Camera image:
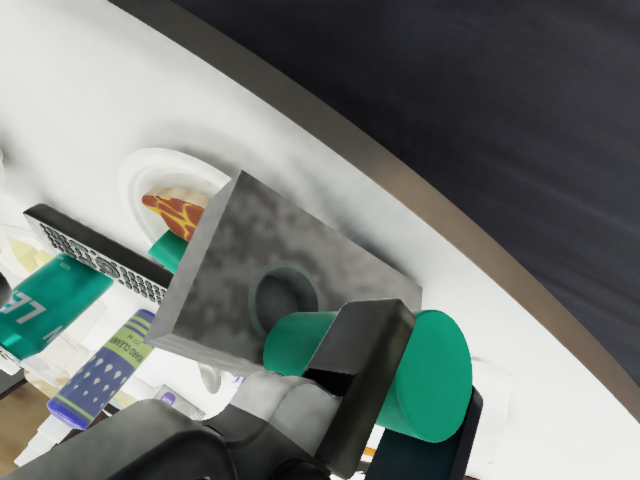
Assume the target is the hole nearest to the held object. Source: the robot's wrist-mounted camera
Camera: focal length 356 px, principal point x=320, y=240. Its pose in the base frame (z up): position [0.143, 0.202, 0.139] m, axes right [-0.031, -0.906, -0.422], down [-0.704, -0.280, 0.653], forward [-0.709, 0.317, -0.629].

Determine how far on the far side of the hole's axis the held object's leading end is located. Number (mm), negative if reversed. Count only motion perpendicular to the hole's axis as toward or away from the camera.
-6.3
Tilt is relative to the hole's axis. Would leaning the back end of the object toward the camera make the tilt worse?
Yes
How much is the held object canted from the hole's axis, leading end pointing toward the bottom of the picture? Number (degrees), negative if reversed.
-7.3
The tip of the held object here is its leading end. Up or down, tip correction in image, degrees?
Down 7.3°
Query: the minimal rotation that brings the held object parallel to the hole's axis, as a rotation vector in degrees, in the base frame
[5, 5, 3]
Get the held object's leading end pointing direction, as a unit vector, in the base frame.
[-0.66, 0.74, -0.13]
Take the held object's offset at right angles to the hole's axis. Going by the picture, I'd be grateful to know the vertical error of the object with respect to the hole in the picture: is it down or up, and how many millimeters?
Down, 19.0 mm
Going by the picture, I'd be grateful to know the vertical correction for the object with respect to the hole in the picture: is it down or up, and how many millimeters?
Up, 19.0 mm
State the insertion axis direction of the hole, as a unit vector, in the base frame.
[-0.70, 0.71, 0.00]
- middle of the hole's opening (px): x=288, y=304
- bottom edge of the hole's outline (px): x=295, y=342
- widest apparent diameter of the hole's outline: 77 px
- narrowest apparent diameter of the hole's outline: 63 px
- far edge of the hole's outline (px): x=317, y=299
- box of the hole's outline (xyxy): [254, 267, 318, 343]
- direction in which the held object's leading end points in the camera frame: [-0.60, 0.17, 0.78]
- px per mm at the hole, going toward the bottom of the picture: 2.5
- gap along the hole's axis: 9.7 mm
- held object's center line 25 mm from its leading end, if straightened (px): x=344, y=348
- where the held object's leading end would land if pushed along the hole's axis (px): x=283, y=354
